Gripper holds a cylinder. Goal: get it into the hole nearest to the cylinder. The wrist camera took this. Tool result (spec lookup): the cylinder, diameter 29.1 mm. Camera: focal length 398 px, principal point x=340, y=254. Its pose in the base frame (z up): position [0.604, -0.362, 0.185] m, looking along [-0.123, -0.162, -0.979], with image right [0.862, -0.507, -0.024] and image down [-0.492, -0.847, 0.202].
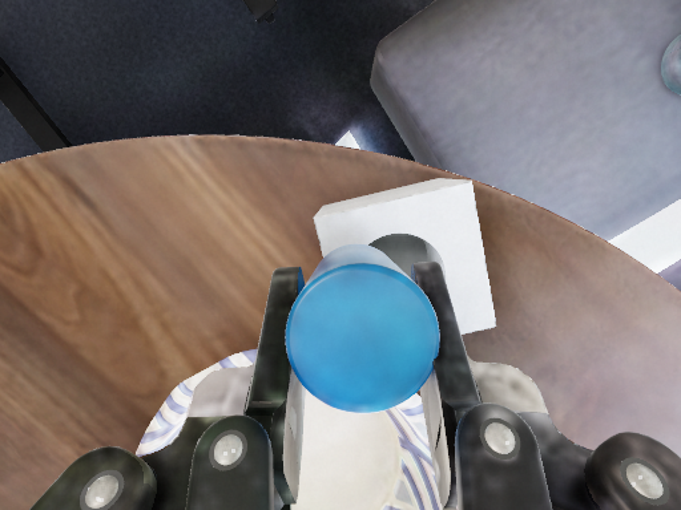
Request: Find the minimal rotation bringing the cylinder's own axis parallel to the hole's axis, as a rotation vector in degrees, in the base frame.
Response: [5, -4, 0]

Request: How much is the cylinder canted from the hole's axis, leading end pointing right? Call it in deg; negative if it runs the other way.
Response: -2

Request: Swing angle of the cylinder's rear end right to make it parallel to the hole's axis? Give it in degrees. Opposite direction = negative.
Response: -2

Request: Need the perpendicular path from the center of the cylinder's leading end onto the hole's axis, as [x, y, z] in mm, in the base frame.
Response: [13.5, -6.4, 0.0]

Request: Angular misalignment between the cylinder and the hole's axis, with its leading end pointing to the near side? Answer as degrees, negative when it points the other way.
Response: -6

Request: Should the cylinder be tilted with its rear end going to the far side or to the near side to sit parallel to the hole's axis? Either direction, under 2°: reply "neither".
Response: far side

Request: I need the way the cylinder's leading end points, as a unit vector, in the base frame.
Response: [-0.06, -0.09, -0.99]

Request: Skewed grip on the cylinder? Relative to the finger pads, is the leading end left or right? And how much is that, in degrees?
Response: left, 1°

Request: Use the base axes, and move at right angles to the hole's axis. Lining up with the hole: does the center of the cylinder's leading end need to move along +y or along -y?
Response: -y

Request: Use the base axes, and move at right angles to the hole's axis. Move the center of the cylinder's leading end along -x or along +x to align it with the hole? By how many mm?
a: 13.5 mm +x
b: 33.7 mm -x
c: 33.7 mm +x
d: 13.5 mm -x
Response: a
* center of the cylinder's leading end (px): x=356, y=286
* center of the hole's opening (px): x=398, y=278
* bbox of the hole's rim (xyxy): [352, 233, 445, 322]
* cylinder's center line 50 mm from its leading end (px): x=360, y=326
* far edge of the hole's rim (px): x=408, y=321
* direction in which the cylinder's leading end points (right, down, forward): [0.02, -0.09, 1.00]
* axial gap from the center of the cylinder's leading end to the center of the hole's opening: 5.0 mm
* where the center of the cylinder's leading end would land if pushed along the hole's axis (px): x=355, y=282
